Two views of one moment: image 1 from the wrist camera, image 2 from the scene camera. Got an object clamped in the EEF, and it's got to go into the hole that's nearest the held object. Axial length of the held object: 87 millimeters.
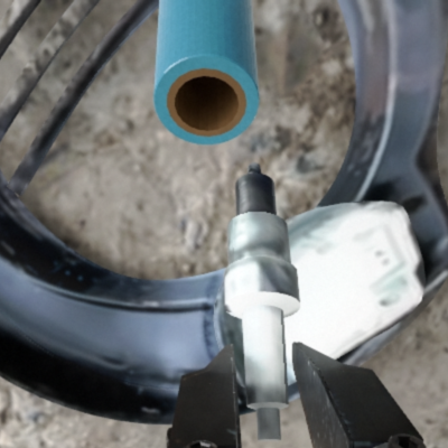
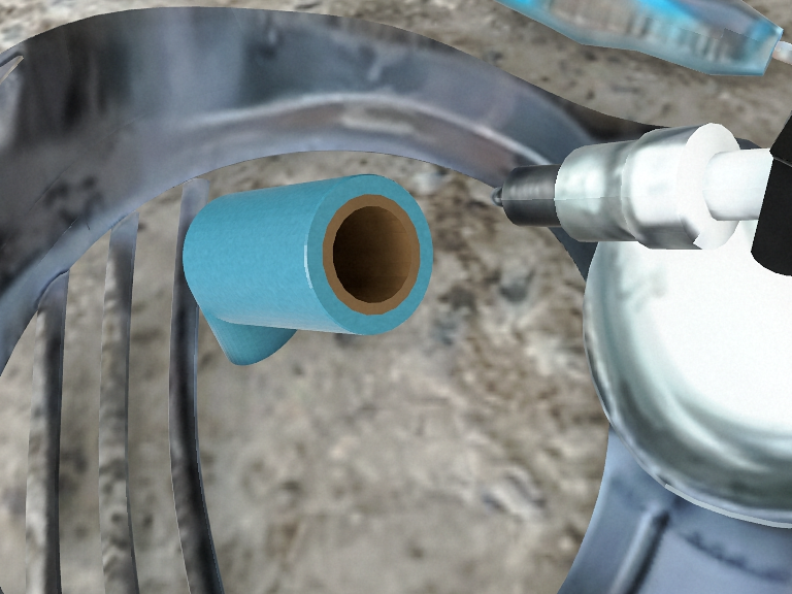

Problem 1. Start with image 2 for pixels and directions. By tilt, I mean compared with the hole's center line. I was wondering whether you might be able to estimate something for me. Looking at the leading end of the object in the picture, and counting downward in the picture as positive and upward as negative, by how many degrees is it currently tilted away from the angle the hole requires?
-2°
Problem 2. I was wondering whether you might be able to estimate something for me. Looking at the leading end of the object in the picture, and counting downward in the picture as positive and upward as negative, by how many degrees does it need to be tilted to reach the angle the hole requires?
+2°
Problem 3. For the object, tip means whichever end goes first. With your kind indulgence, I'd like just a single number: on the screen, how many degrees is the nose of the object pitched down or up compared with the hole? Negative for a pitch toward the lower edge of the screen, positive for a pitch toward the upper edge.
+2°
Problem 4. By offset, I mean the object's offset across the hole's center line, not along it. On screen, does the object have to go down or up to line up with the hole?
Down
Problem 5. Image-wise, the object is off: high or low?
High
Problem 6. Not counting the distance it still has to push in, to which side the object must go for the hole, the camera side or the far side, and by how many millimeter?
To the camera side, 10.7 mm.
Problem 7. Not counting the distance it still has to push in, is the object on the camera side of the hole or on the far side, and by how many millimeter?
On the far side, 10.7 mm.
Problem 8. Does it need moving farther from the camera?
No.
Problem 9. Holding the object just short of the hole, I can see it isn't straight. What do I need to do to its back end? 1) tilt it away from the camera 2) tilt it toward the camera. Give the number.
2
